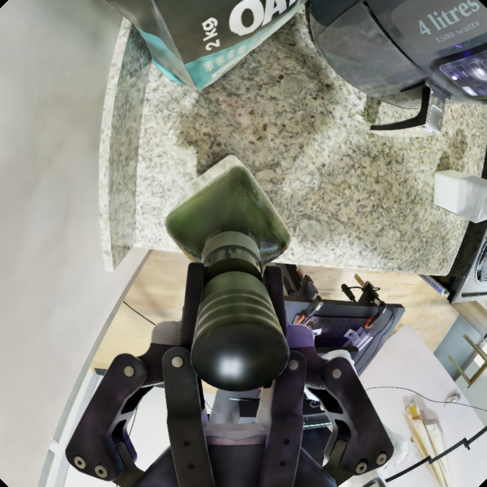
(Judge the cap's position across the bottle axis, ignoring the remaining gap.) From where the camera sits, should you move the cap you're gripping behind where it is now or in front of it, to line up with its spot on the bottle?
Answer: In front
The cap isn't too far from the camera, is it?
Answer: Yes, it is.
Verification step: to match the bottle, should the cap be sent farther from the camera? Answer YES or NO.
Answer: NO
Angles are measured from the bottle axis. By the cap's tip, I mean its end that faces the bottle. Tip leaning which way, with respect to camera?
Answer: Away from the camera.
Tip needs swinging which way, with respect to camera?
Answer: Toward the camera.
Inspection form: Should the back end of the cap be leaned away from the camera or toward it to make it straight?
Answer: The back end should be leaned 9° away from the camera.
